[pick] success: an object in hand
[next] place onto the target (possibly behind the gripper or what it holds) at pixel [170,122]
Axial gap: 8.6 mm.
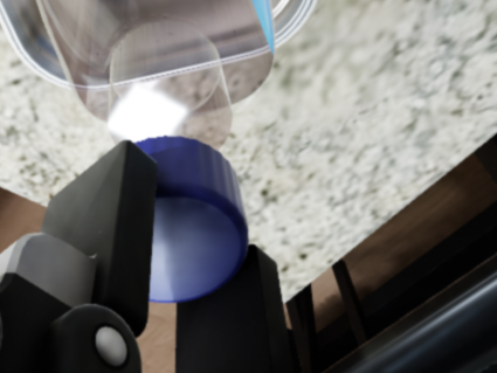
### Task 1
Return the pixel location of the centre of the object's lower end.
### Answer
[167, 198]

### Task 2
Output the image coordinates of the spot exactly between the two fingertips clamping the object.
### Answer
[165, 230]

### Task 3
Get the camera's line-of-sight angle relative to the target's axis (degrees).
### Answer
34°

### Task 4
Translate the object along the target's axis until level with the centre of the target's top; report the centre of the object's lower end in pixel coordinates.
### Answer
[165, 173]

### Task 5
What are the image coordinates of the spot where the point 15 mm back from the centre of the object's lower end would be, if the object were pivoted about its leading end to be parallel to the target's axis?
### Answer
[171, 250]

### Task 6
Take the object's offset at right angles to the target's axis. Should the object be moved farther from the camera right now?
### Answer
No

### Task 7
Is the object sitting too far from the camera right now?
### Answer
Yes

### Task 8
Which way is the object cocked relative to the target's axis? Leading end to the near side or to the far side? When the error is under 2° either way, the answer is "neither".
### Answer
far side

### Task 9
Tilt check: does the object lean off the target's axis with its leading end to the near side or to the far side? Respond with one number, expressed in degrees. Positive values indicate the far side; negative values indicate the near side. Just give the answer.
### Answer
+5
